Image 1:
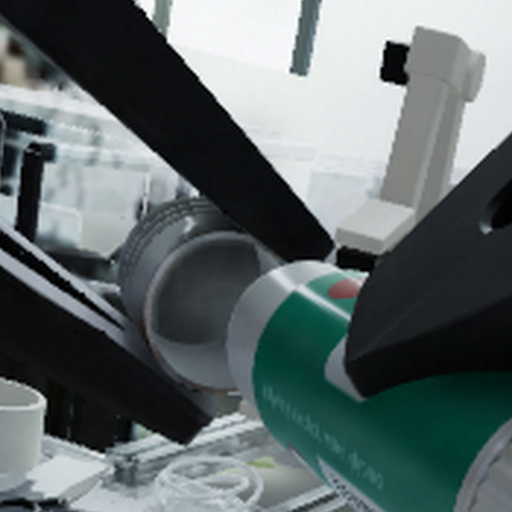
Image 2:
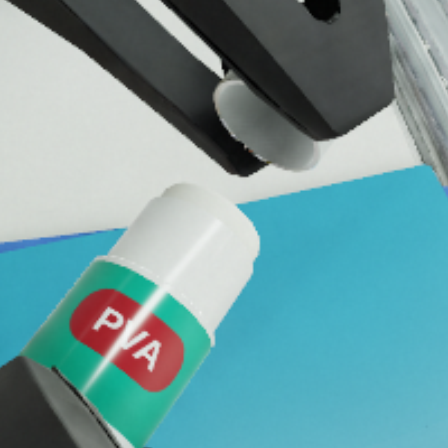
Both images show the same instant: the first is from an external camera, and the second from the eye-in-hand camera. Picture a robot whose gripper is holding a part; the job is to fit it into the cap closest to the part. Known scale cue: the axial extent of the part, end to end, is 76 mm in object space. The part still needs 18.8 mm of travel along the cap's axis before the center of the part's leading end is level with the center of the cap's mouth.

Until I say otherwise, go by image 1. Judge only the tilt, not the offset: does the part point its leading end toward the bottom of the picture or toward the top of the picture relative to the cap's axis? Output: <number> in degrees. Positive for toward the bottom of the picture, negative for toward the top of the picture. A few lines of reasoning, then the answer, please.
Leading end at (293, 338)
50 mm back along its center line: (491, 467)
If it were straight, that would be at (447, 508)
The difference has a component of 34.2 px toward the top of the picture
At about 11.6 px/mm, that's 34.2 / 11.6 = 2.9 mm
Its tail end leans asin(2.9 / 50) = 3° that way, so its leading end points toward the bottom of the picture
Answer: +3
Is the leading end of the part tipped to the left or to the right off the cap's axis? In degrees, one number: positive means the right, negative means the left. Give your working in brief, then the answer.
Leading end at (293, 338)
50 mm back along its center line: (491, 467)
If it were straight, that would be at (447, 508)
The difference has a component of 44.3 px to the right
At about 11.6 px/mm, that's 44.3 / 11.6 = 3.8 mm
Its tail end leans asin(3.8 / 50) = 4° that way, so its leading end points to the left
Answer: -4
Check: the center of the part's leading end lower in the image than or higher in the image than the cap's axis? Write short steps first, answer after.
Leading end at (293, 338), cap at (224, 314)
Gap along the axis ≈ 18.8 mm
Pushed straight in, it lands at (253, 294)
Its miss has a component of 18.1 px toward the top of the picture
Scale that way ≈ 8.46 px/mm
Offset = 18.1 / 8.46 = 2.1 mm
Answer: Higher
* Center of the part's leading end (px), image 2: (213, 219)
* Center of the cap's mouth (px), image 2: (265, 127)
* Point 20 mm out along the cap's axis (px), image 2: (189, 222)
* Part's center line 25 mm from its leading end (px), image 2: (109, 362)
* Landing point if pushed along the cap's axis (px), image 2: (284, 127)
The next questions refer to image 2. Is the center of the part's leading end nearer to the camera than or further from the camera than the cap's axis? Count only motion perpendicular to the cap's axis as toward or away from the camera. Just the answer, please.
Nearer
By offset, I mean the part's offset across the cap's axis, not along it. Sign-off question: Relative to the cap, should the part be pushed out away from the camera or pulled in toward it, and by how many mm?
Out away from the camera, 3.5 mm
